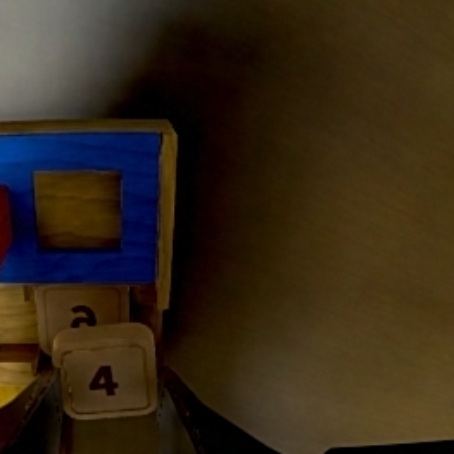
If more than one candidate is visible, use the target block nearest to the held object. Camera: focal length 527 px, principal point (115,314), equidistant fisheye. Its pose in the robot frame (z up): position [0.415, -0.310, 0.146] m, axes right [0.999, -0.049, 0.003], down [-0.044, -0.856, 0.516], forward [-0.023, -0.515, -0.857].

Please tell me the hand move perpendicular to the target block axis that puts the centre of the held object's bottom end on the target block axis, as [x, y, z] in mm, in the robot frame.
[-7.1, 7.6, 0.0]
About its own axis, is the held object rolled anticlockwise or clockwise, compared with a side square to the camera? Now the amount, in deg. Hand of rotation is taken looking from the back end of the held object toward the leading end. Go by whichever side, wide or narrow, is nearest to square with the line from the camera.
anticlockwise, 9 degrees
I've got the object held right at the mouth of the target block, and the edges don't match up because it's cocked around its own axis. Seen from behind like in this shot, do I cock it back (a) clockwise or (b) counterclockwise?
a
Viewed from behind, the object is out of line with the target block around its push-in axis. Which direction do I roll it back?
Clockwise
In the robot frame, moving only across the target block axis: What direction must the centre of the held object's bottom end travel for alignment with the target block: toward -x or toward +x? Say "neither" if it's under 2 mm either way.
-x
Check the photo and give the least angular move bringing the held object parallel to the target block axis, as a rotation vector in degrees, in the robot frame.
[0, 1, 0]
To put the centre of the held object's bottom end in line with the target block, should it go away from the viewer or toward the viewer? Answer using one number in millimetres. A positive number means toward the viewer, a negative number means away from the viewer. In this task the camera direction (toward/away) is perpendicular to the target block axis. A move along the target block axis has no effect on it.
+7
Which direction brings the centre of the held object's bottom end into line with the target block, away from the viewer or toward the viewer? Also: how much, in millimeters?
toward, 7 mm
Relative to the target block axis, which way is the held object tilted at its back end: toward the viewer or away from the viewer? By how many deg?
0 degrees
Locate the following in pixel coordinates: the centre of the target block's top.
(82,320)
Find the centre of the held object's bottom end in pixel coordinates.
(107,365)
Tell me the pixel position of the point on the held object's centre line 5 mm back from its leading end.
(106,375)
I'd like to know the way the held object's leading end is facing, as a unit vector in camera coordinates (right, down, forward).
[0.01, -0.52, 0.86]
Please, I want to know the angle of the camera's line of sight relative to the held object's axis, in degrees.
37 degrees
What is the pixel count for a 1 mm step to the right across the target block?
3.3
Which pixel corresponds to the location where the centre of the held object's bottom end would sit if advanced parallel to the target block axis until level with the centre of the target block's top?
(107,340)
